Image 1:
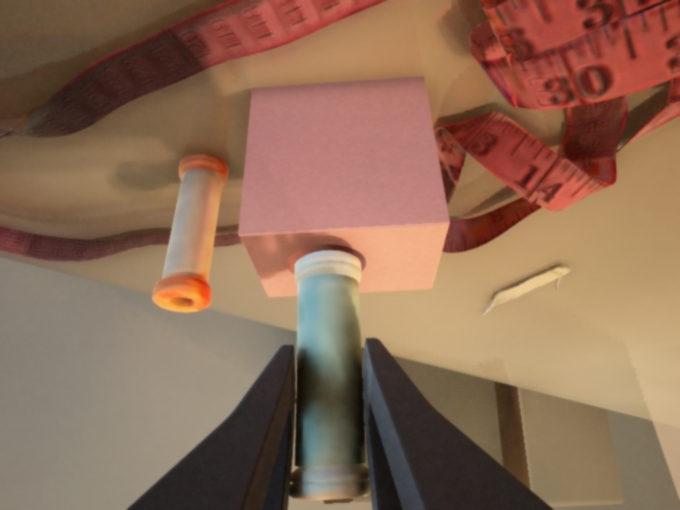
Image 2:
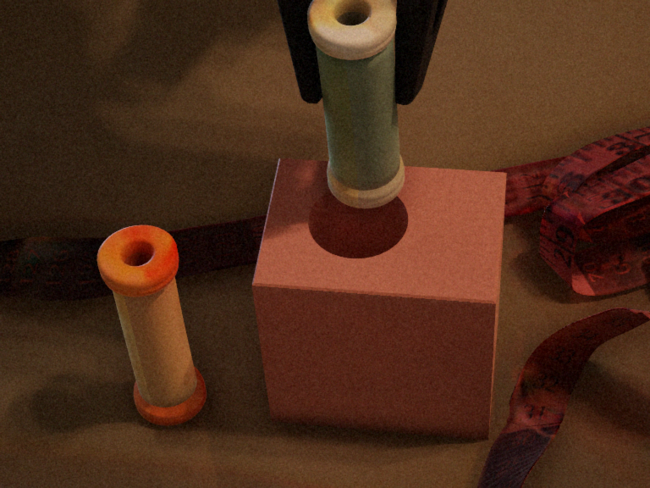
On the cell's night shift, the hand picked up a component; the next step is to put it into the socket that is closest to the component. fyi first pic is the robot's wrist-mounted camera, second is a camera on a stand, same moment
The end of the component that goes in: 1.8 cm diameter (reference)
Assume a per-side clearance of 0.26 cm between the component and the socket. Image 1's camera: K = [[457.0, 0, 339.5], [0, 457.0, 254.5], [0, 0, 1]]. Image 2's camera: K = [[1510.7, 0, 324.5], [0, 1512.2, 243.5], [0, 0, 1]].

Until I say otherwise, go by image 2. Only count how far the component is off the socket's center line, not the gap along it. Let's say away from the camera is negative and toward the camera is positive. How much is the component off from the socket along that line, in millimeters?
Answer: -8.6 mm
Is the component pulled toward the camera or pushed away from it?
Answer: pushed
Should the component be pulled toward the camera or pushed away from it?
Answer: pulled
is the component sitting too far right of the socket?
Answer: yes
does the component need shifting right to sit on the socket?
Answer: no
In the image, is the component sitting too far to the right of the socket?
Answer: Yes
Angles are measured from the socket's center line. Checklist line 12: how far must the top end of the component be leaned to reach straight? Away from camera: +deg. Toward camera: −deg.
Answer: 5°
